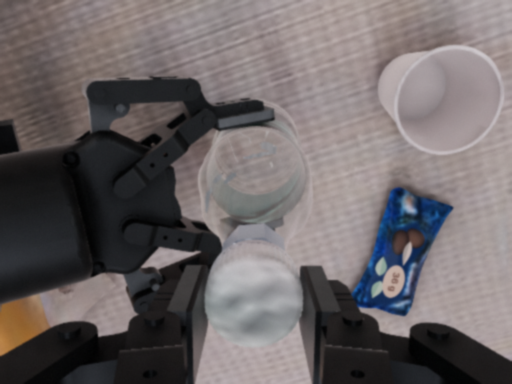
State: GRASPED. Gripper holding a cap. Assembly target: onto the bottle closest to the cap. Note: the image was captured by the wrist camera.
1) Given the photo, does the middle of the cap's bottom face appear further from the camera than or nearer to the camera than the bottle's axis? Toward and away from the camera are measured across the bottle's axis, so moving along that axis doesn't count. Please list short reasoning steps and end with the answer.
Leading end at (253, 282), bottle at (253, 267)
Gap along the axis ≈ 15.0 mm
Pushed straight on, it lands at (254, 262)
Its miss has a component of 5.3 px nearer to the camera
Scale that way ≈ 2.36 px/mm
Offset = 5.3 / 2.36 = 2.2 mm
Final answer: Nearer

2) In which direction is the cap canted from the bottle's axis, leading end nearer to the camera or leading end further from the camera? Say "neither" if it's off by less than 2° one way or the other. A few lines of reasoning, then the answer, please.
Leading end at (253, 282)
10 mm back along its center line: (253, 294)
If it were straight, that would be at (253, 298)
The difference has a component of 3.8 px nearer to the camera
At about 2.67 px/mm, that's 3.8 / 2.67 = 1.4 mm
Its tail end leans asin(1.4 / 10) = 8° that way, so its leading end points further from the camera
Final answer: Further

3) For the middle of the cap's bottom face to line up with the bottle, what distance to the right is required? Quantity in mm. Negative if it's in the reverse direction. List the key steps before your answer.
Leading end at (253, 282), bottle at (253, 267)
Gap along the axis ≈ 15.0 mm
Pushed straight on, it lands at (254, 262)
Its miss has a component of 0.4 px to the right
Scale that way ≈ 2.65 px/mm
Offset = 0.4 / 2.65 = 0.2 mm
Final answer: -0.2
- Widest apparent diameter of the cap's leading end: 90 px
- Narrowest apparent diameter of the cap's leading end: 85 px
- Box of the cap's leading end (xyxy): [208, 239, 299, 324]
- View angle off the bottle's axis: 29°
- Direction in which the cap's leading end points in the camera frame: [0.00, -0.19, 0.98]
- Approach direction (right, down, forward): [0.01, -0.33, 0.94]
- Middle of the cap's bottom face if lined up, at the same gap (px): (253, 288)
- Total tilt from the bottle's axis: 8°
